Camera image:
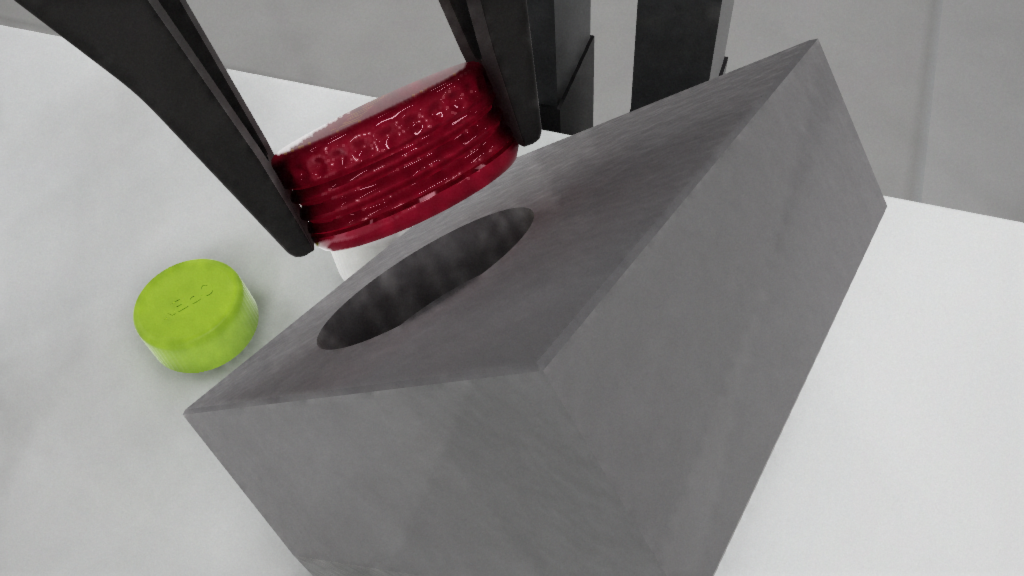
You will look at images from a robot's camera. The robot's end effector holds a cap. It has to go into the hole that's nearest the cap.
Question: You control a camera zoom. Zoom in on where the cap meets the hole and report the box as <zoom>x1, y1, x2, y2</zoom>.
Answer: <zoom>260, 70, 690, 500</zoom>
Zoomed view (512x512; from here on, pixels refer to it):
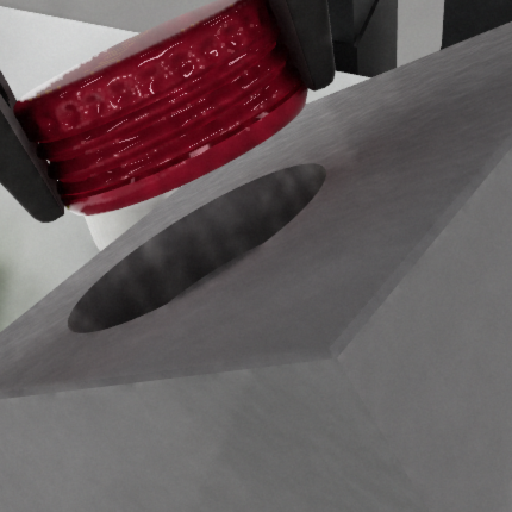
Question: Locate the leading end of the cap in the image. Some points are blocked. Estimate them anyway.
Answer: [189, 154]
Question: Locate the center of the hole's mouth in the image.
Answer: [195, 242]
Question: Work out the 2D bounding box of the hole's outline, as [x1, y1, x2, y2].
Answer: [68, 163, 325, 332]
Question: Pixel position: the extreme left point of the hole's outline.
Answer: [67, 322]
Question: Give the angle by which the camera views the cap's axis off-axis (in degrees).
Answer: 79°
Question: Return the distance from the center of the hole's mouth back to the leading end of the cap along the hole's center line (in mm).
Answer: 11.4 mm
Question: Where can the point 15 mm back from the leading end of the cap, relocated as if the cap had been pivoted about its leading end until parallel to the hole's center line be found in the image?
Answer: [133, 61]
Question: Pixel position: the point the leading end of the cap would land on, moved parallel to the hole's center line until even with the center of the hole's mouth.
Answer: [230, 220]
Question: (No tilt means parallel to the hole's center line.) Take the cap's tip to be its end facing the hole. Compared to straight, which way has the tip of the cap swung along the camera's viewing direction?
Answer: Away from the camera
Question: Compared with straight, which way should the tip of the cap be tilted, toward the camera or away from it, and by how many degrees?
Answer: Toward the camera, 3°
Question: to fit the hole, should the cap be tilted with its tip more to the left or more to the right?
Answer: right
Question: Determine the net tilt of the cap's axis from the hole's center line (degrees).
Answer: 6°
